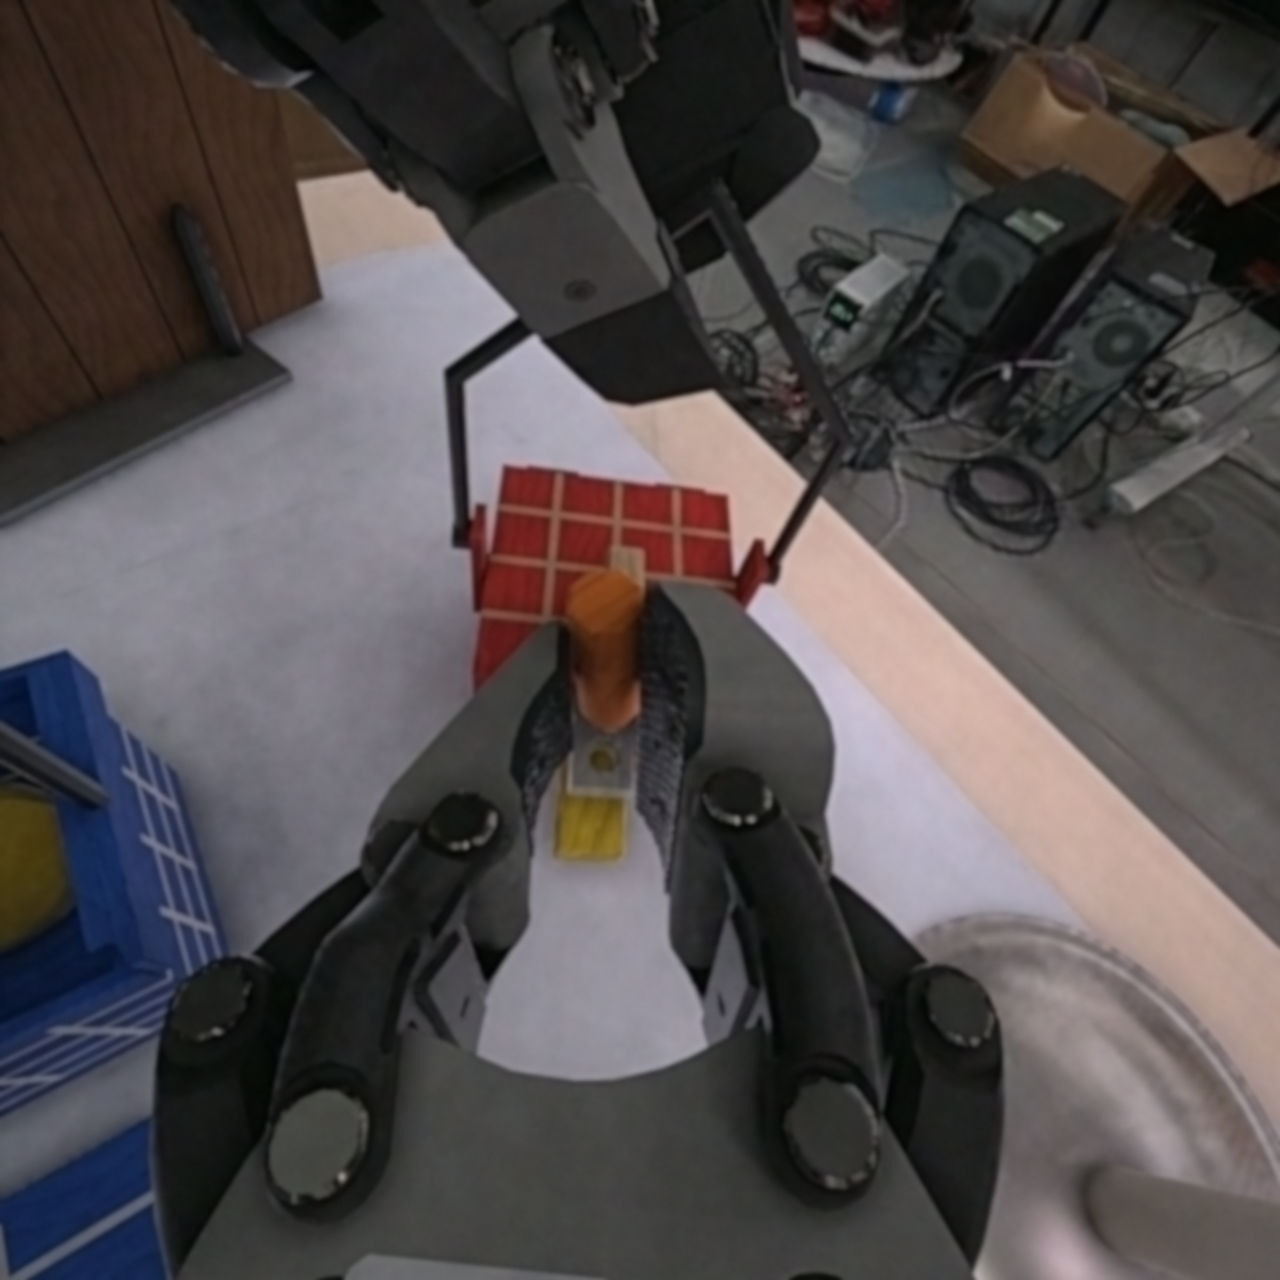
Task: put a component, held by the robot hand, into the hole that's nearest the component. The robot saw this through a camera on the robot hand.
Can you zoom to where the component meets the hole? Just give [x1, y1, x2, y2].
[560, 670, 710, 820]
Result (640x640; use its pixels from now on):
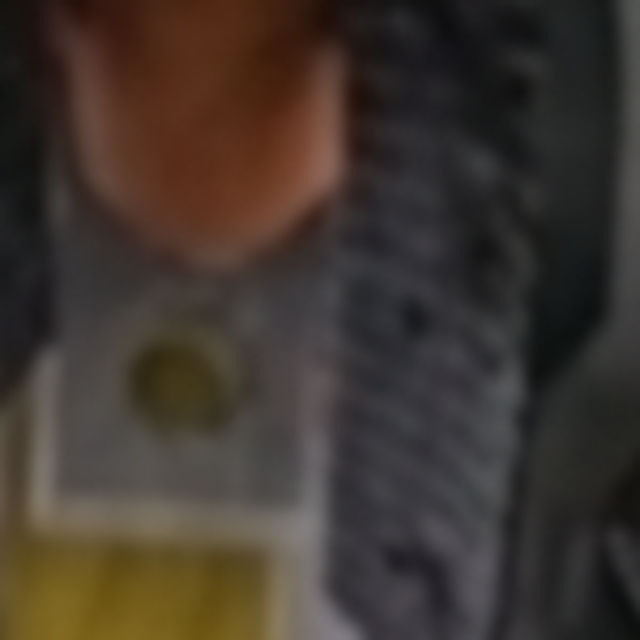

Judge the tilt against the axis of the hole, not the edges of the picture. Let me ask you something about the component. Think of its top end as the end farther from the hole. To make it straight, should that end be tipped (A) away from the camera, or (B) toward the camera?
A

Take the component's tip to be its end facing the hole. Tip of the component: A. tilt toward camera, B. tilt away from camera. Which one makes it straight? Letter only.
A

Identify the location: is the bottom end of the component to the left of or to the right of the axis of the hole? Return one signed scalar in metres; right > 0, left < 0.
-0.001

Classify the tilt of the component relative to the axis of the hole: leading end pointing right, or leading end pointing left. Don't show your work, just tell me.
Right

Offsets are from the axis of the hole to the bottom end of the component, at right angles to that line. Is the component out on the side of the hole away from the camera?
Yes

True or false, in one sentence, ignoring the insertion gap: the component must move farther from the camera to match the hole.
False, it must not move farther from the camera.

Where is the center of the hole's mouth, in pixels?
x=183, y=363

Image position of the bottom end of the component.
x=216, y=240

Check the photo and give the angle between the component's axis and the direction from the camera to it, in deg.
21°

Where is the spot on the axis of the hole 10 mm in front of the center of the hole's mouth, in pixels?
x=206, y=303

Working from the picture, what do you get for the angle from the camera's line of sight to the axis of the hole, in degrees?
22°

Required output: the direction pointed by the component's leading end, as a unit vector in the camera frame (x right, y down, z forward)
[-0.02, 0.48, 0.88]

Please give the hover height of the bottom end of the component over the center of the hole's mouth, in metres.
0.015 m

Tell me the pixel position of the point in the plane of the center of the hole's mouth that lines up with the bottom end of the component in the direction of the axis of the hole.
x=180, y=337
